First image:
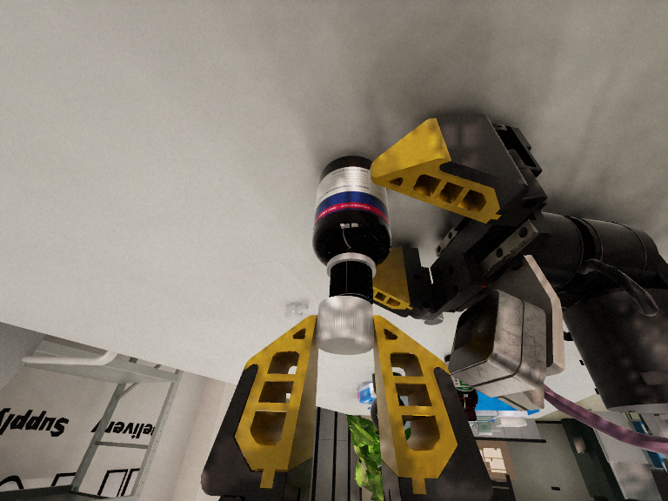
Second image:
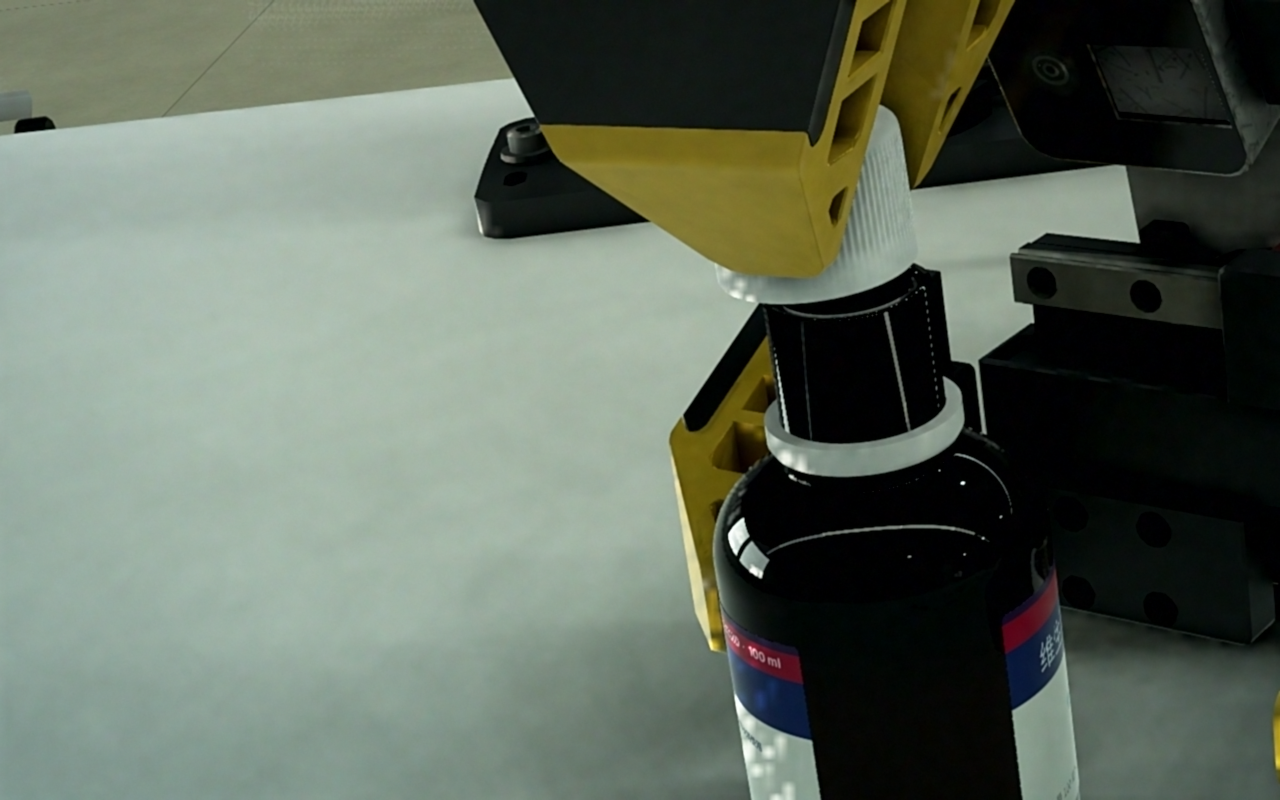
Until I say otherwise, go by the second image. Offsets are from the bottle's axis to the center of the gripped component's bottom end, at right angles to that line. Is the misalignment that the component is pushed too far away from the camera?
No

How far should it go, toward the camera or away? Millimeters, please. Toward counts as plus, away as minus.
-1.4 mm

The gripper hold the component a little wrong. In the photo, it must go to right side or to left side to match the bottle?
Right side

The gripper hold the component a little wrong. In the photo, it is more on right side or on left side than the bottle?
Left side
